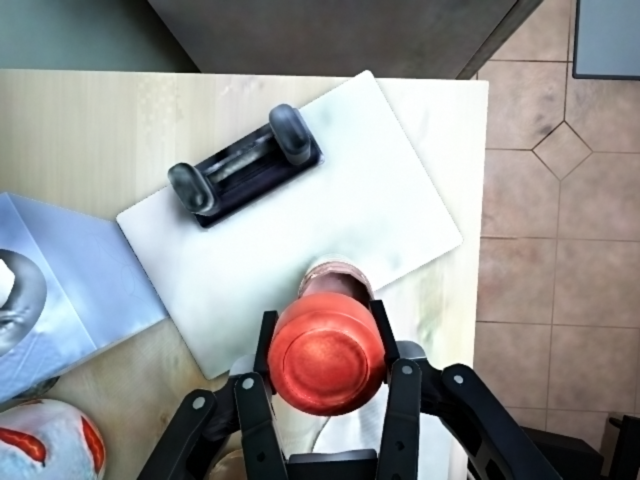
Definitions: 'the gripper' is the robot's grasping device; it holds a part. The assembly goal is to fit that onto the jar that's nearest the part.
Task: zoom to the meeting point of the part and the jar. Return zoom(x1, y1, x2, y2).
zoom(170, 210, 410, 450)
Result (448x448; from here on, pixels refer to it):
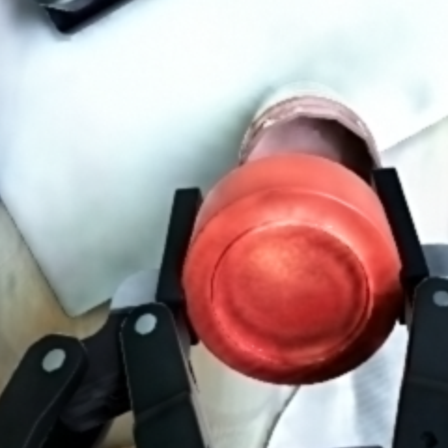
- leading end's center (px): [292, 247]
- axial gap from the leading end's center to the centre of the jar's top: 29.0 mm
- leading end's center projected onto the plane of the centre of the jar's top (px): [292, 213]
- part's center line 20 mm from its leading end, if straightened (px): [292, 279]

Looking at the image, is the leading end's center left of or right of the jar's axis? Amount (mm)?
left, 6.9 mm

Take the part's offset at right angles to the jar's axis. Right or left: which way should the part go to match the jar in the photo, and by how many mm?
Right, 6.9 mm

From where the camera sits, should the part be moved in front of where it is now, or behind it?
in front

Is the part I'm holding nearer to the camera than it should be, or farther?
It's farther than it should be.

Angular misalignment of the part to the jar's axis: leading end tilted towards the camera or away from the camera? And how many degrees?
towards, 10°

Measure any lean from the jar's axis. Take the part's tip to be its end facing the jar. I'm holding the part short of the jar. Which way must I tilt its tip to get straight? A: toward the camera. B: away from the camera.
B
